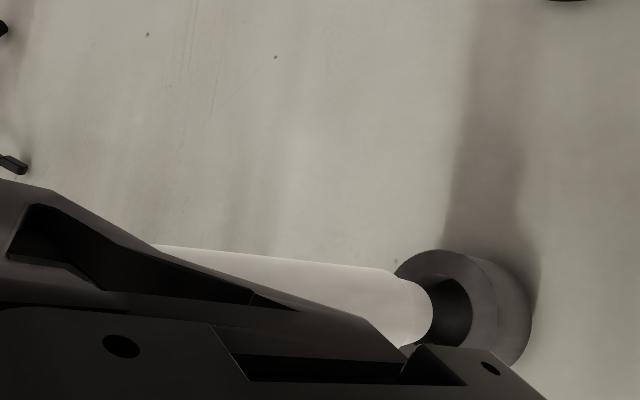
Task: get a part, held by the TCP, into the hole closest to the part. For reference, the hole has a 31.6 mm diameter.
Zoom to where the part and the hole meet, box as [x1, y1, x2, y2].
[260, 180, 480, 400]
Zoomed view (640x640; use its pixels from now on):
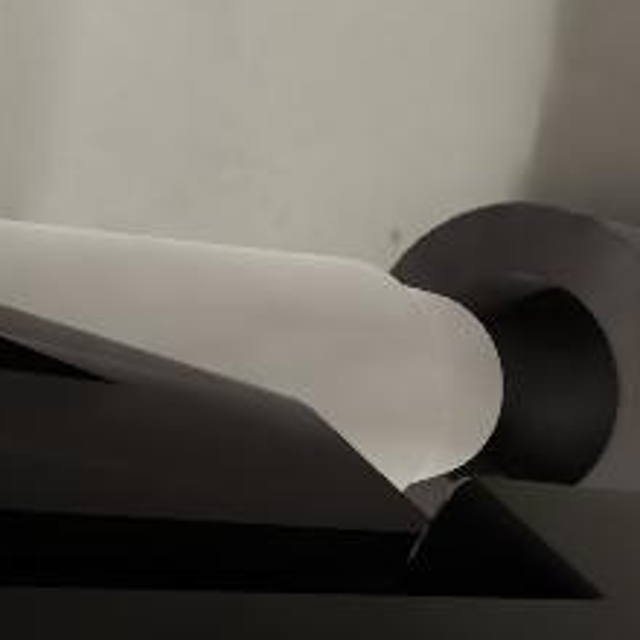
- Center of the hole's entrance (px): (510, 388)
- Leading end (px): (425, 383)
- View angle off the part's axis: 29°
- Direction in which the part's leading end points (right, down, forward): [0.60, 0.13, 0.79]
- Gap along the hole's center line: 14 mm
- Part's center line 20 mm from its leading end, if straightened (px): (346, 375)
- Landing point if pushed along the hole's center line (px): (472, 387)
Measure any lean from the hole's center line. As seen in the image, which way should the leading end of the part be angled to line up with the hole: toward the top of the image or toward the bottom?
bottom
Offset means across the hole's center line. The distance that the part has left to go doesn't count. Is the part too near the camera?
No
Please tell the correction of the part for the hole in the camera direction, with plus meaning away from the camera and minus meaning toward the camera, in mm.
-6 mm
